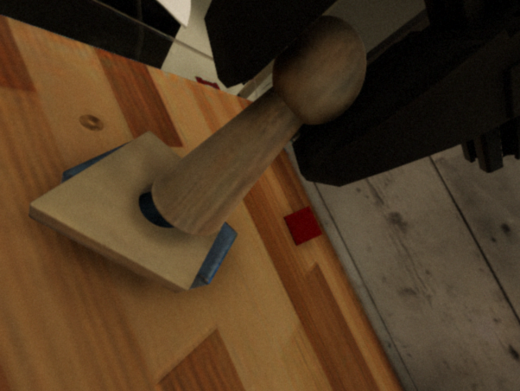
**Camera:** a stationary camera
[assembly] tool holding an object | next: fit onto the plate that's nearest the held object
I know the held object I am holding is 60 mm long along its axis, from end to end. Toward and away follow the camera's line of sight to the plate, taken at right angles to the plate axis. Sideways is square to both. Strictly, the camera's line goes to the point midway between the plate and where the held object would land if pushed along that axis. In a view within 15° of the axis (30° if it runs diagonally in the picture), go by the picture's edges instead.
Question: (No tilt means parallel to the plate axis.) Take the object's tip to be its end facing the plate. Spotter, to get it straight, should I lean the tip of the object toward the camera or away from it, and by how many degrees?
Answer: Away from the camera, 14°

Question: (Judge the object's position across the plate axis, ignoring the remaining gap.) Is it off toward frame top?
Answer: No

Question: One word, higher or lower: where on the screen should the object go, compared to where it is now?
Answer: higher

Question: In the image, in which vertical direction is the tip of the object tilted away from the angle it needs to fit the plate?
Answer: Down

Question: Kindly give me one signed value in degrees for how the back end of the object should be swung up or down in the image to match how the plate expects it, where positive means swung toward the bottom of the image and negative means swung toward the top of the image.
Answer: +4°
